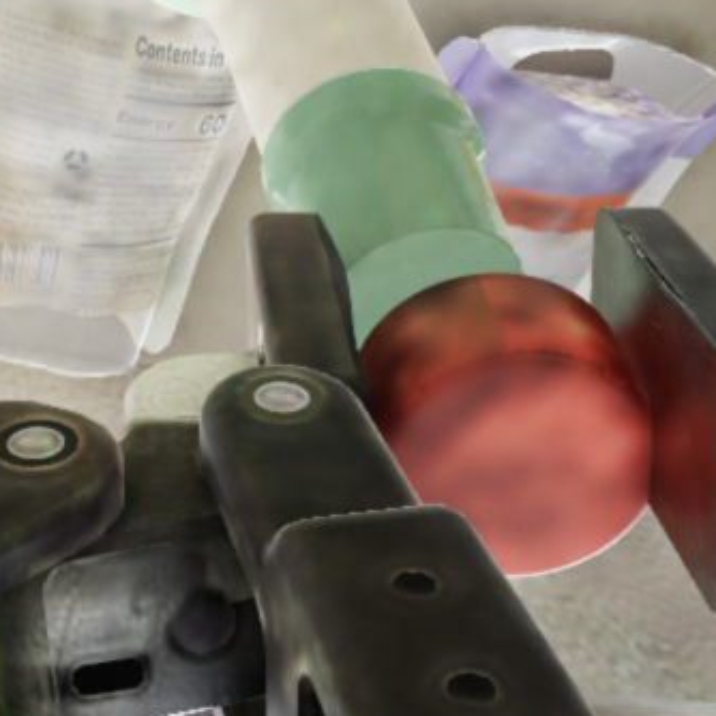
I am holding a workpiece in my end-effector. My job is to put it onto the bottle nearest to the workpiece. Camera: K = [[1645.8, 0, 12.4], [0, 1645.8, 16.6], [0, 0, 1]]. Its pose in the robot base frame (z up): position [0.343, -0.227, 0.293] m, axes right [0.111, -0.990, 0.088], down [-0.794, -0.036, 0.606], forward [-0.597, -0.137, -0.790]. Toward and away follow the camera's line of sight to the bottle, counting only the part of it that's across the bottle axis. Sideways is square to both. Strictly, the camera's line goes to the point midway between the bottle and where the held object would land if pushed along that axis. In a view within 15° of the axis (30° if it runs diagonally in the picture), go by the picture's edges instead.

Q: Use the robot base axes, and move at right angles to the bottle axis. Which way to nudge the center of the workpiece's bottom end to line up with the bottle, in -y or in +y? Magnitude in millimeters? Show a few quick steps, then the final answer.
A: Move right ≈ -2.3 mm, along [0.49, -0.87, 0.00]
Move away from the camera ≈ -0.1 mm, along [-0.87, -0.49, 0.00]
y: -2.3 × -0.87 + -0.1 × -0.49 = 2.0 mm
So: +y, 2.0 mm

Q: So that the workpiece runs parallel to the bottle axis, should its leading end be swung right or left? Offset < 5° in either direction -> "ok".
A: ok

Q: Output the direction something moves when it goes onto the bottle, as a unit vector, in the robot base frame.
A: [0.00, 0.00, -1.00]

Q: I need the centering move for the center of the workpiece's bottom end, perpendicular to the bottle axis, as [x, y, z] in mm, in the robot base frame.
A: [-1.0, 2.1, 0.0]

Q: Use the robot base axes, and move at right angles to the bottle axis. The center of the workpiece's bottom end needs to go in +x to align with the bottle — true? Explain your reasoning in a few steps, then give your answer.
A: Move right ≈ -2.3 mm, along [0.49, -0.87, 0.00]
Move away from the camera ≈ -0.1 mm, along [-0.87, -0.49, 0.00]
x: -2.3 × 0.49 + -0.1 × -0.87 = -1.0 mm
So: no

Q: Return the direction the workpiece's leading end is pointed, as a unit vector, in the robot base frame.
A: [-0.24, -0.15, -0.96]

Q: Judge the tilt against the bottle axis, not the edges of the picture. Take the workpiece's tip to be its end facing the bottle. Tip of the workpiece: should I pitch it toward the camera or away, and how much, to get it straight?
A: Toward, 16°
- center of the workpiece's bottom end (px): (485, 384)
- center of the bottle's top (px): (426, 299)
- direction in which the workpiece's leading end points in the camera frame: [0.03, -0.39, 0.92]
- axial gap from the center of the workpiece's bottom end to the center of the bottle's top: 12.1 mm
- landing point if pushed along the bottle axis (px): (448, 293)
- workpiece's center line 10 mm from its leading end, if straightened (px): (519, 469)
